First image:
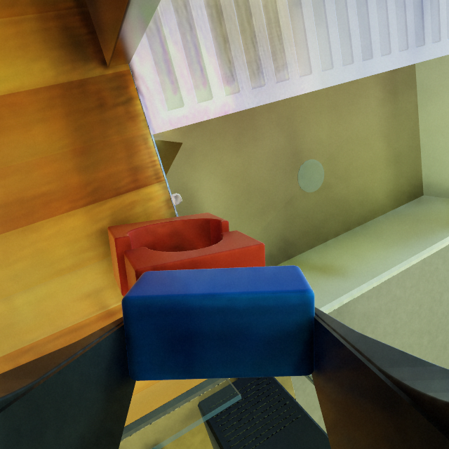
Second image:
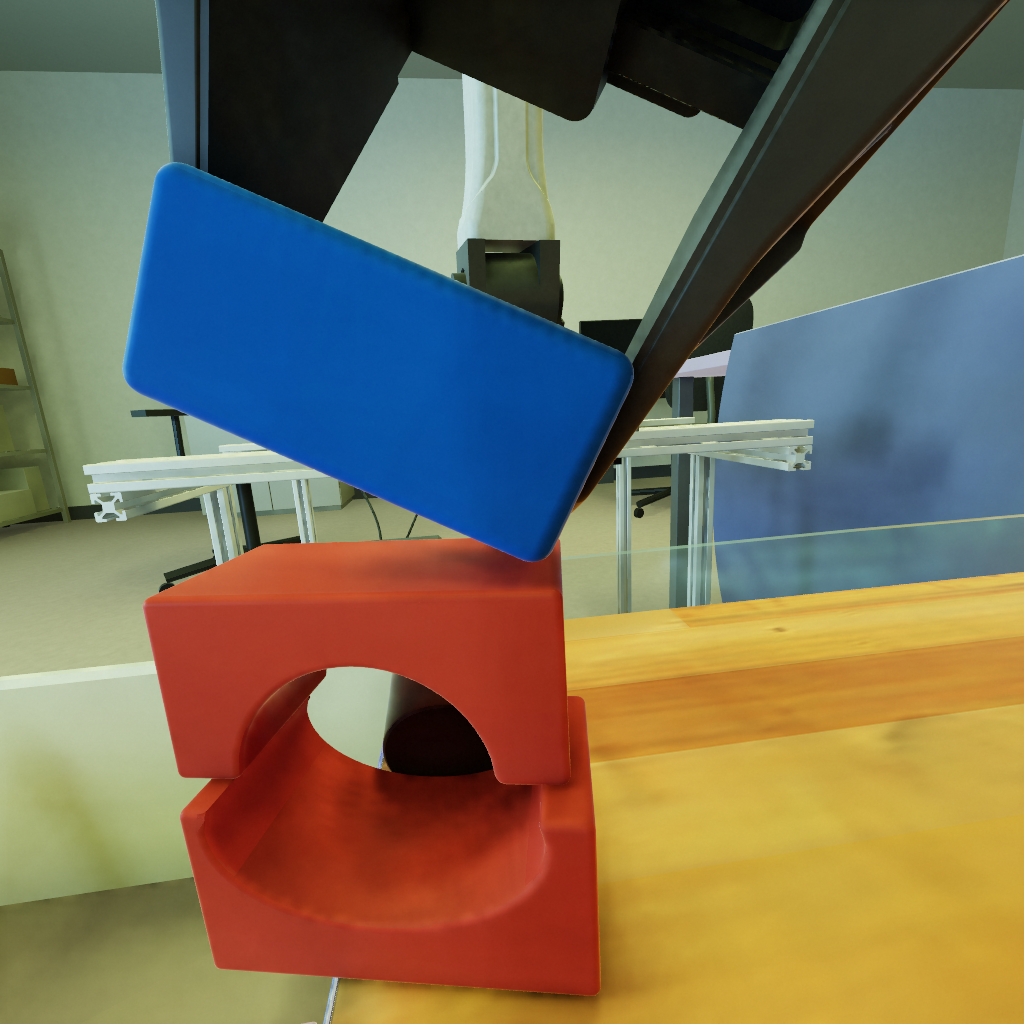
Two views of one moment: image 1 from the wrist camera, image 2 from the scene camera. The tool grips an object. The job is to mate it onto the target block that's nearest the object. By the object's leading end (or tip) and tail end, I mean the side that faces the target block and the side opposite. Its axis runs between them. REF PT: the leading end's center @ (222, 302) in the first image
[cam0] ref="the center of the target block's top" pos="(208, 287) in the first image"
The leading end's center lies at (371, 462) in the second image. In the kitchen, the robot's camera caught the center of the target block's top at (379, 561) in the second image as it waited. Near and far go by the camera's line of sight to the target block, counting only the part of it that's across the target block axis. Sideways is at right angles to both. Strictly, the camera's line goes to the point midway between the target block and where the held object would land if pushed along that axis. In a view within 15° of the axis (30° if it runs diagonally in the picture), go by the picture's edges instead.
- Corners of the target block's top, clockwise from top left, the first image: (134, 269), (266, 242), (268, 301), (143, 337)
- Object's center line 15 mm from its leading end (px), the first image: (221, 319)
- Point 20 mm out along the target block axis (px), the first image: (227, 305)
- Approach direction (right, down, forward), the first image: [-0.42, -0.19, 0.89]
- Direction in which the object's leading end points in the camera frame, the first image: [0.02, -0.18, 0.98]
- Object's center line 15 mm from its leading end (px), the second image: (400, 370)
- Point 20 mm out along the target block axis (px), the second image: (364, 440)
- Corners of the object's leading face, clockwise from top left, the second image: (113, 388), (254, 386), (549, 513), (540, 573)
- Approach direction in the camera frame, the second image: [0.05, 0.98, 0.21]
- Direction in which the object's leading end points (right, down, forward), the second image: [-0.38, 0.88, 0.29]
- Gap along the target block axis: 16 mm
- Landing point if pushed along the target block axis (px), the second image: (382, 561)
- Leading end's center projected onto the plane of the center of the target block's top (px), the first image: (206, 287)

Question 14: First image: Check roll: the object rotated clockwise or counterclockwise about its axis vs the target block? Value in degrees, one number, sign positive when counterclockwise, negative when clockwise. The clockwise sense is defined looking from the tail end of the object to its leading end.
-1

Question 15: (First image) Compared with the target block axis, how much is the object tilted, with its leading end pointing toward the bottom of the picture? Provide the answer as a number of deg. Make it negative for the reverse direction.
-18

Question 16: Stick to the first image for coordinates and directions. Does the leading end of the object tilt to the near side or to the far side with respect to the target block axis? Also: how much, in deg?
Far side, 19 deg

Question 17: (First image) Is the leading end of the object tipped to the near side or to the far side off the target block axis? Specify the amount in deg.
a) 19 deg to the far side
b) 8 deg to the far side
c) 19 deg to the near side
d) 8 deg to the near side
a

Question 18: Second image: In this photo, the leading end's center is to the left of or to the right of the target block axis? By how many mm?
Right, 1 mm

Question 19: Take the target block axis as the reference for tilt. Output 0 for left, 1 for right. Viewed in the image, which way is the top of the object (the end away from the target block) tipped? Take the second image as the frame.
1

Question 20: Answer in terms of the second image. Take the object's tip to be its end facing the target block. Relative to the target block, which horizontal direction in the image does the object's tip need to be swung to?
Right
